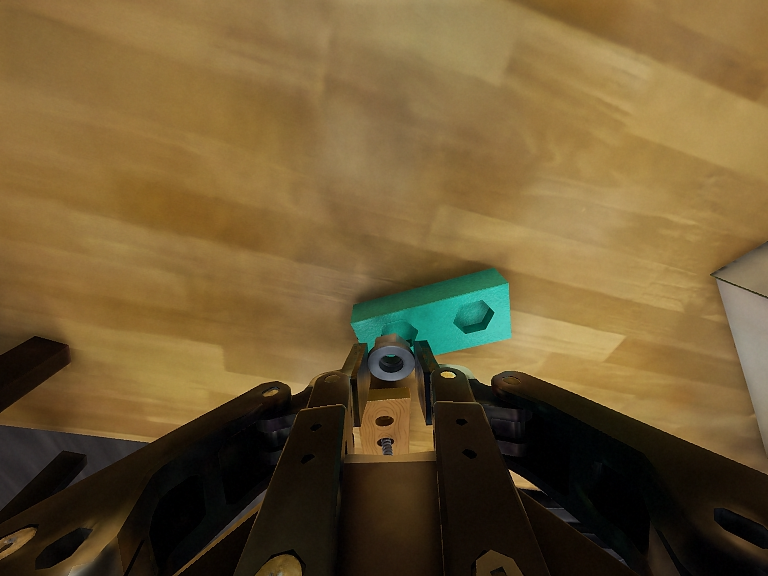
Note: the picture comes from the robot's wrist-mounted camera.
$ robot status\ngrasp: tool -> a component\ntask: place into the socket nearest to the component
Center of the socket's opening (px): (398, 335)
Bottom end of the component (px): (390, 347)
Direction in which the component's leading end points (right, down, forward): [0.00, -0.48, 0.88]
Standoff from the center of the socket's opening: 18 mm
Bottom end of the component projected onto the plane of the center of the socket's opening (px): (389, 327)
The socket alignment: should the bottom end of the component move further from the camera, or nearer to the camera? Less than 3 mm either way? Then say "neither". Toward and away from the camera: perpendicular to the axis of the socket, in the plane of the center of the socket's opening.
Further
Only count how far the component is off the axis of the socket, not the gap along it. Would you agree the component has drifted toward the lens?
Yes
